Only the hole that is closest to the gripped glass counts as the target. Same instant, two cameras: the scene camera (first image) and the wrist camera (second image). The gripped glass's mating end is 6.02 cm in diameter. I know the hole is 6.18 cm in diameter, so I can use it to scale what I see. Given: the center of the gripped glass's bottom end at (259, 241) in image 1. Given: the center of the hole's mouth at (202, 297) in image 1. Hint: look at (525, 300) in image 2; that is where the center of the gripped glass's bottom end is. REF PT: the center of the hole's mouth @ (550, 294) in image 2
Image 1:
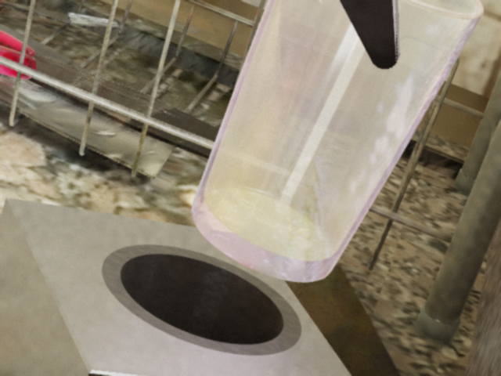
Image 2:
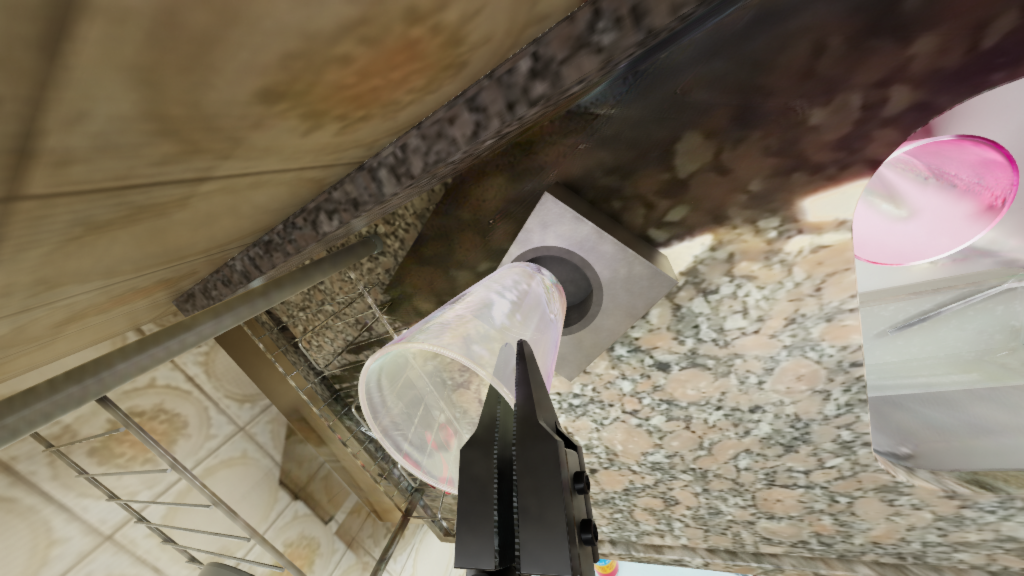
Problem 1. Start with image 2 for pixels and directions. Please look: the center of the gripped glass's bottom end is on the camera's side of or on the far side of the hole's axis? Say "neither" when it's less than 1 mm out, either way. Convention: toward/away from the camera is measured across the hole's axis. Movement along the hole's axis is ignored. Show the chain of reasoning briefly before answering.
Image 2: leading end at (525, 300), hole at (550, 294)
Image 1: leading end at (259, 241), hole at (202, 297)
Let g be the gap along the axis, d the offset away from image 2's camera, and s the offset to the right in image 2
s ≈ -14.1 mm
In image 2 it looks 9.4 mm out along the axis: 0.49 g + 0.87 d + 0.06 s = 9.4
In image 1 it looks 25.8 mm out along the axis: 0.91 g + 0.32 d - 0.27 s = 25.8
Solving: g = 25.0 mm, d = -2.3 mm
Answer: Camera's side
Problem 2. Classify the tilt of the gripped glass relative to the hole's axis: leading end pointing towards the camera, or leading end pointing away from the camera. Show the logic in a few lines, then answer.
Leading end at (525, 300)
50 mm back along its center line: (499, 338)
If it were straight, that would be at (502, 344)
The difference has a component of 3.8 px towards the camera
At about 1.45 px/mm, that's 3.8 / 1.45 = 2.6 mm
Its rear end leans asin(2.6 / 50) = 3° that way, so its leading end points away from the camera
Answer: Away
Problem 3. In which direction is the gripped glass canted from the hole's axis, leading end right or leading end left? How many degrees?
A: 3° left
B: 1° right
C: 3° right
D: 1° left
C
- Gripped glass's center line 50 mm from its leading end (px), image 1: (317, 121)
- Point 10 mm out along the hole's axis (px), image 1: (211, 273)
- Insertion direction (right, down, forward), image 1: [-0.33, 0.88, 0.35]
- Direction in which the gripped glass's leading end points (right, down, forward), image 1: [-0.40, 0.85, 0.36]
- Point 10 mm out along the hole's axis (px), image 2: (547, 300)
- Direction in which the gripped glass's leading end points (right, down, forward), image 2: [0.32, -0.37, 0.87]
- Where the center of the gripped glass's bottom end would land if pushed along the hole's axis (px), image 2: (534, 284)
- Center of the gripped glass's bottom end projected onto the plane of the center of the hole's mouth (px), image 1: (237, 301)
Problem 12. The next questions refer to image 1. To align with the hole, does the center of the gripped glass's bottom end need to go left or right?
Left
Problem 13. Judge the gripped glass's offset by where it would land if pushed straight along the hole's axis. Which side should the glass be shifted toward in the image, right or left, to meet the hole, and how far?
Left, 12.2 mm
